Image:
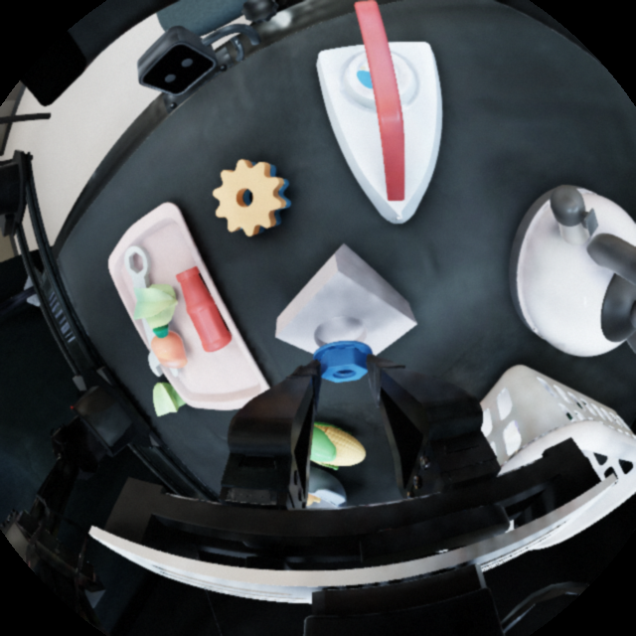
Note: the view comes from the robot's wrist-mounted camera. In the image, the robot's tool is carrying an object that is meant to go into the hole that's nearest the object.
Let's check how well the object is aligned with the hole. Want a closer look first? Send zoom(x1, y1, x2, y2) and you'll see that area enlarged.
zoom(270, 230, 420, 380)
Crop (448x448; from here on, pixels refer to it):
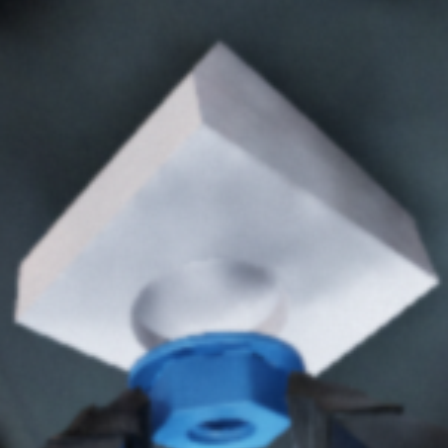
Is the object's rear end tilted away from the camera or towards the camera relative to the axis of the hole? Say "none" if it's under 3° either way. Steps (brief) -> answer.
If it were straight, the object would be seen about 53° from end-on
It's seen about 64° from end-on
Its rear end leans 64 - 53 = 11° away from the camera, so its leading end points towards the camera
Answer: away
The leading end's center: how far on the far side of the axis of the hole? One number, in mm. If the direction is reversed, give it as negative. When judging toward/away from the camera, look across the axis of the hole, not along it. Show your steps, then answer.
Leading end at [216, 372], hole at [210, 317]
Gap along the axis ≈ 21.5 mm
Pushed straight in, it lands at [205, 292]
Its miss has a component of 25.0 px towards the camera
Scale that way ≈ 3.12 px/mm
Offset = 25.0 / 3.12 = 8.0 mm
Answer: -8.0
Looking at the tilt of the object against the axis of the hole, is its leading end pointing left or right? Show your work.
Leading end at [216, 372]
10 mm back along its center line: [220, 420]
If it were straight, that would be at [222, 414]
The difference has a component of 2.1 px left
At about 5.35 px/mm, that's 2.1 / 5.35 = 0.4 mm
Its rear end leans asin(0.4 / 10) = 2° that way, so its leading end points right
Answer: right
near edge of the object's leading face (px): [209, 330]
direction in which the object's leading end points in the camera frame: [-0.04, -0.83, 0.56]
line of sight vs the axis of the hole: 49°
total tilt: 12°
